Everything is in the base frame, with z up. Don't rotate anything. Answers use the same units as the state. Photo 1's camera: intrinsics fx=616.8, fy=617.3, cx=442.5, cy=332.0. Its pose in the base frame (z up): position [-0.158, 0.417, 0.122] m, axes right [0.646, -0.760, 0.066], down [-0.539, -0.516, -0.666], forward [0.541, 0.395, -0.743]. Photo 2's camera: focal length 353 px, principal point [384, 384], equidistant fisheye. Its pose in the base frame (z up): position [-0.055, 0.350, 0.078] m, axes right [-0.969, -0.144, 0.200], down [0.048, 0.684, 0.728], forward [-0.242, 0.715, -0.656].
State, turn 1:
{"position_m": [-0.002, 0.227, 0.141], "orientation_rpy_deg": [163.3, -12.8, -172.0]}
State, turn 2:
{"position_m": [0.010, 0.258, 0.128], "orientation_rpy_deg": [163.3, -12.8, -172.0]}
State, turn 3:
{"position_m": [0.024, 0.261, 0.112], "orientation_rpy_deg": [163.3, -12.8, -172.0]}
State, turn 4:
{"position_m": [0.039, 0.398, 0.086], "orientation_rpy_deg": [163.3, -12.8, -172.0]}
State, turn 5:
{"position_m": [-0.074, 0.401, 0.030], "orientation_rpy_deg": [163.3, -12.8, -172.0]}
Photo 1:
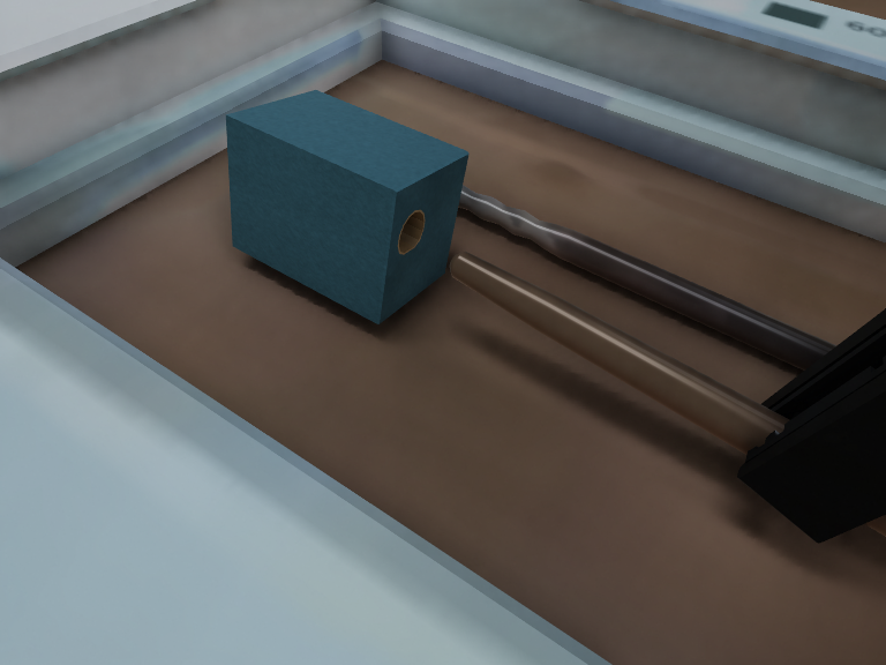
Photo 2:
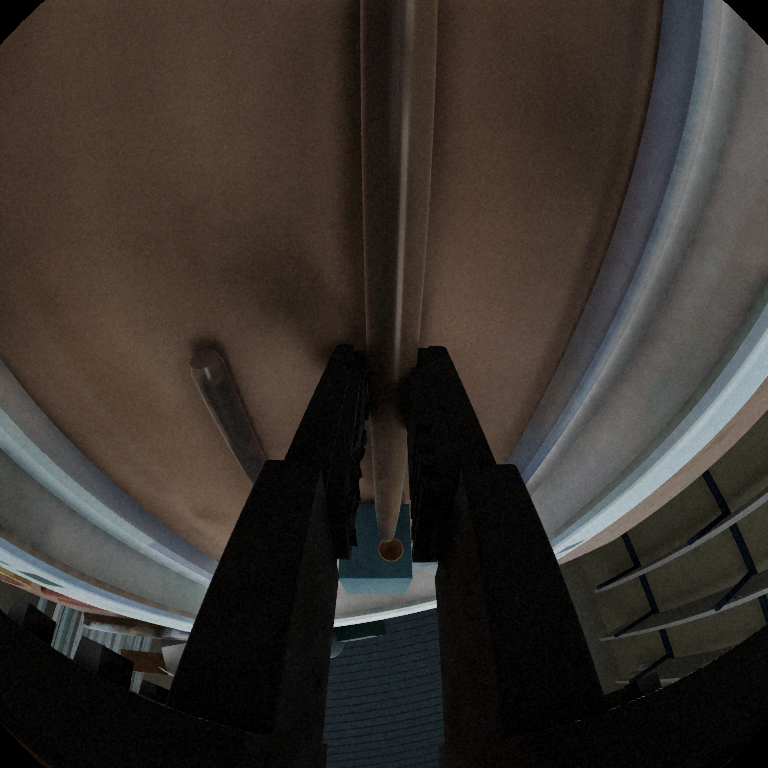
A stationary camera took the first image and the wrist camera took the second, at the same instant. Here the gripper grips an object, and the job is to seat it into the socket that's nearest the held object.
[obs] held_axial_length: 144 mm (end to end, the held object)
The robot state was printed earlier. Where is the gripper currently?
[-0.074, 0.401, 0.030]
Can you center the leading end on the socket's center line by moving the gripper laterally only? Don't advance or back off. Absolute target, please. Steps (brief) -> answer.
Now at [-0.074, 0.401, 0.030]
Move by [-0.001, 0.000, 0.003]
x: -0.074 - 0.001 = -0.075
y: 0.401 + 0.000 = 0.401
z: 0.030 + 0.003 = 0.033
Answer: [-0.075, 0.401, 0.033]
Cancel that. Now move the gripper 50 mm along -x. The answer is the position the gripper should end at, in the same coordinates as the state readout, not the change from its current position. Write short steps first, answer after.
Now at [-0.074, 0.401, 0.030]
Move by [-0.050, 0.000, 0.000]
x: -0.074 - 0.050 = -0.124
y: 0.401 + 0.000 = 0.401
z: 0.030 + 0.000 = 0.030
Answer: [-0.124, 0.401, 0.030]
